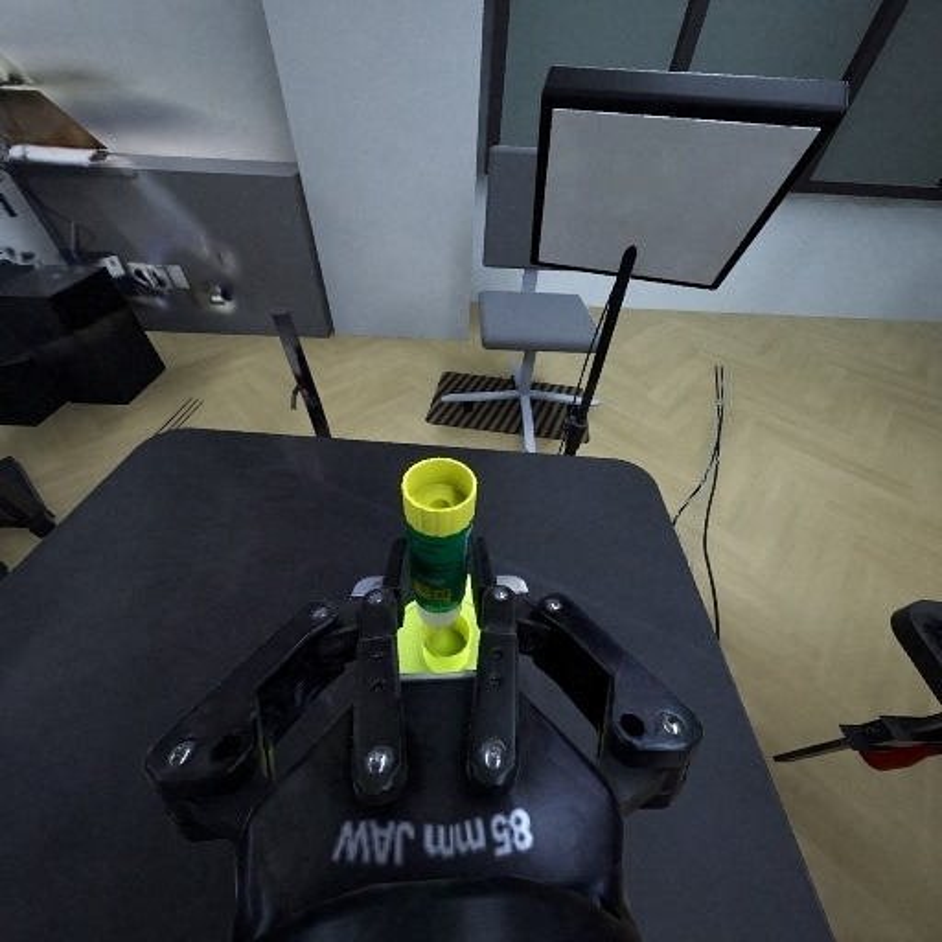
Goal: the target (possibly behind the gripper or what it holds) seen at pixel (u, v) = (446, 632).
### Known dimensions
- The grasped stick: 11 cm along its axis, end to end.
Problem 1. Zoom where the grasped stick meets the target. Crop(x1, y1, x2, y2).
crop(310, 480, 520, 690)
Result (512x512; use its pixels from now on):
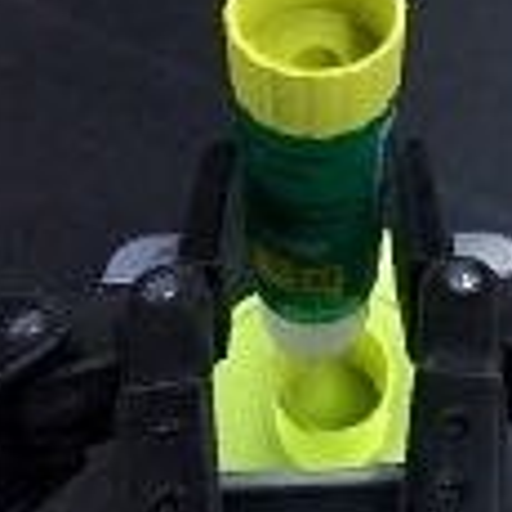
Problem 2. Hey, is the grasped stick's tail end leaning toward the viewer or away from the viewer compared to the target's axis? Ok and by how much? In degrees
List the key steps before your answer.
If it were straight, the grasped stick would be seen about 24° from end-on
It's seen about 26° from end-on
Its tail end leans 26 - 24 = 2° away from the viewer, so its lower end points toward the viewer
Final answer: 2° away
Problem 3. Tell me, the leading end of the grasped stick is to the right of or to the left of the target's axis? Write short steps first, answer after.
Lower end at [315, 312], target at [333, 372]
Gap along the axis ≈ 9.4 mm
Pushed straight in, it lands at [315, 328]
Its miss has a component of 16.6 px to the left
Scale that way ≈ 3.97 px/mm
Offset = 16.6 / 3.97 = 4.2 mm
Final answer: Left
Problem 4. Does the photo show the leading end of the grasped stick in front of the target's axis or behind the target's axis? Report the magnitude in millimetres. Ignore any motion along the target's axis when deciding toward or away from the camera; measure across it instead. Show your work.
Lower end at [315, 312], target at [333, 372]
Gap along the axis ≈ 9.4 mm
Pushed straight in, it lands at [315, 328]
Its miss has a component of 44.9 px away from the viewer
Scale that way ≈ 3.98 px/mm
Offset = 44.9 / 3.98 = 11.3 mm
Final answer: 11.3 mm behind
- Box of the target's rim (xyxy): [276, 318, 388, 431]
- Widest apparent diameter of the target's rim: 115 px
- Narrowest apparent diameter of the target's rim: 110 px
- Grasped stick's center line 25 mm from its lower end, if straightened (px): [314, 264]
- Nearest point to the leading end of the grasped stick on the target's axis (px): [333, 357]
